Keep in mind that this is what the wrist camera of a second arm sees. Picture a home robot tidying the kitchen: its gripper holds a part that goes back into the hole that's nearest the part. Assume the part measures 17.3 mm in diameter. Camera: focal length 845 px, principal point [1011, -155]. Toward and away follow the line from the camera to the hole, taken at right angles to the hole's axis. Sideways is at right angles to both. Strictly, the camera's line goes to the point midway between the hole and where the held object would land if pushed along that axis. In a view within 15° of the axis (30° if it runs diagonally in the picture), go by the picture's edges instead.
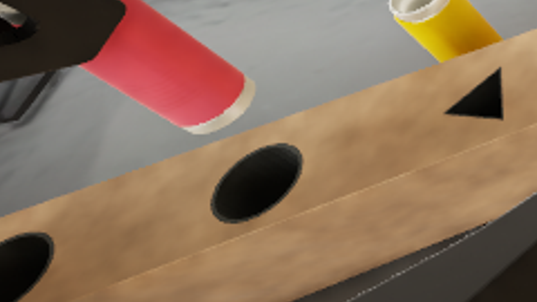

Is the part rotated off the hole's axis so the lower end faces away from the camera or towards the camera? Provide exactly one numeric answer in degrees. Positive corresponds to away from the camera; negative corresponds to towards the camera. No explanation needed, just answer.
-3
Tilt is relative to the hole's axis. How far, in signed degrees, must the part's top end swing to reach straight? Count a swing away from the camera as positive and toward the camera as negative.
-3°
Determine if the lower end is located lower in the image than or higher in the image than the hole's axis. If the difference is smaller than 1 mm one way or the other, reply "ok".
higher
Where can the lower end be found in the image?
[221, 105]
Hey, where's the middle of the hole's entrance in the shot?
[257, 182]
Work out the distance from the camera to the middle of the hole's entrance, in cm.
34.8 cm
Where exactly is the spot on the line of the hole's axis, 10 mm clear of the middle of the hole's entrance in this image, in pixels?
[234, 168]
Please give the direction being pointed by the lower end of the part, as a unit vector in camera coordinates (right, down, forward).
[0.07, 0.70, 0.71]
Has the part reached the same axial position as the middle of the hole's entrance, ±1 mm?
no
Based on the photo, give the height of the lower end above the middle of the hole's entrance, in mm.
30.4 mm
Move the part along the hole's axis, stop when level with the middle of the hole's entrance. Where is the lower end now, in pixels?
[293, 151]
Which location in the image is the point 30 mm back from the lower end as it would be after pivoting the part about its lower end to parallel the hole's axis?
[137, 51]
